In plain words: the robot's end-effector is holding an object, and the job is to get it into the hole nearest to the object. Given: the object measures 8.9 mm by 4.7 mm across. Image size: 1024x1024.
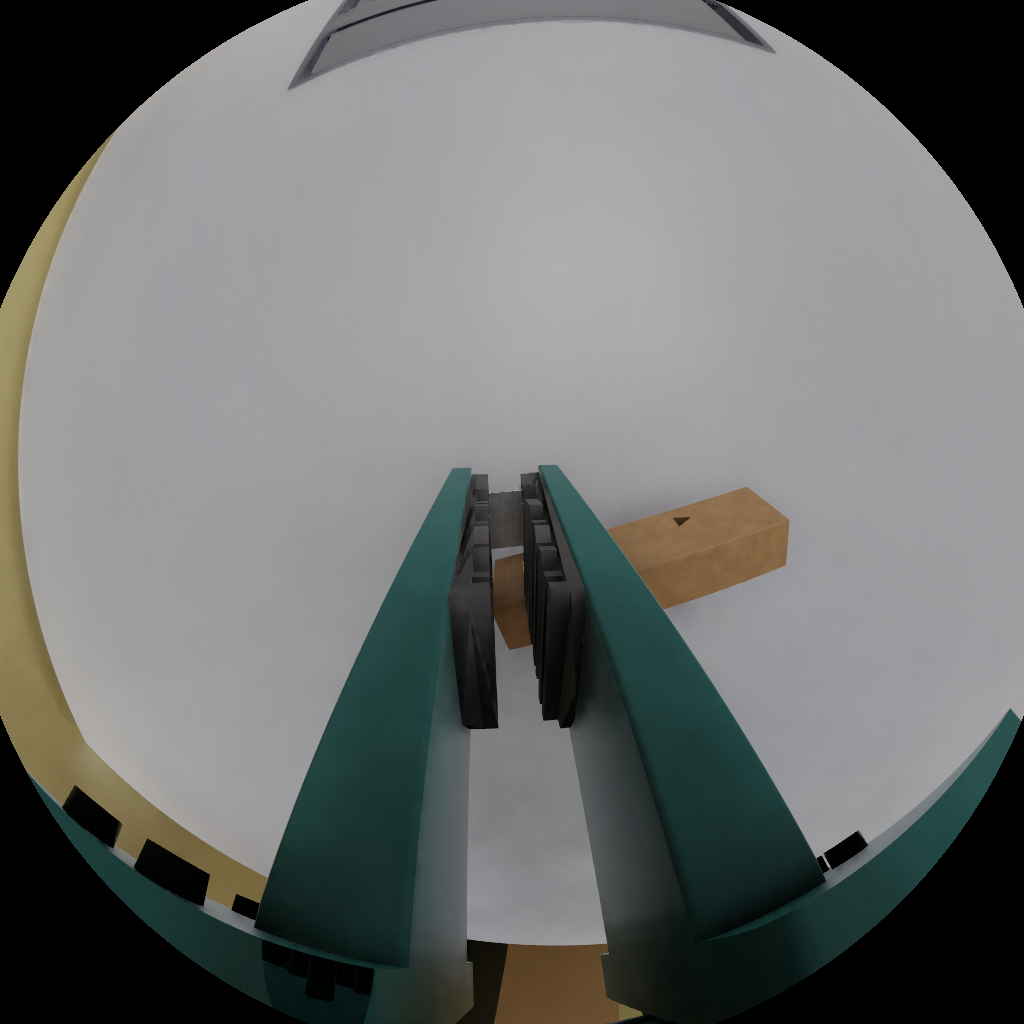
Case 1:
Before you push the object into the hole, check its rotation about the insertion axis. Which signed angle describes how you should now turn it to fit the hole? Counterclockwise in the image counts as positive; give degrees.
-12°

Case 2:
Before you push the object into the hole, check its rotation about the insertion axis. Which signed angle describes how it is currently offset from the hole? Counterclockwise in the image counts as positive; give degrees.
+12°

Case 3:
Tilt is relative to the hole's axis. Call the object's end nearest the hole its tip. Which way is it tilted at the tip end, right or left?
left

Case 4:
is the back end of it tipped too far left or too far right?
right

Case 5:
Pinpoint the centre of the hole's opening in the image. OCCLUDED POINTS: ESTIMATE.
(542,560)

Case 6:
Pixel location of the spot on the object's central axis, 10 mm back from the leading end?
(503,502)

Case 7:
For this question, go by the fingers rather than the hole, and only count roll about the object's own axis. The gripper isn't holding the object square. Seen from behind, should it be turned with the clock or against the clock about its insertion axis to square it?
It should be turned with the clock.

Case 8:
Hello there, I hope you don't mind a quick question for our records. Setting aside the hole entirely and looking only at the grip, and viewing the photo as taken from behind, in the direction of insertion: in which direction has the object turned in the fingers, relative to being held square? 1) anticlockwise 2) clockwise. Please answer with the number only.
1

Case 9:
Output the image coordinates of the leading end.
(504,542)

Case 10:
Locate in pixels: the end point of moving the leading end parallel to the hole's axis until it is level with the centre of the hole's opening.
(514,569)

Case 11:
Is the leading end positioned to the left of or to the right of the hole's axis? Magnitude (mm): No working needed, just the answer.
7.1 mm left

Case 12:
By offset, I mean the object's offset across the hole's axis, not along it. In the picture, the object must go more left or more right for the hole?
More right
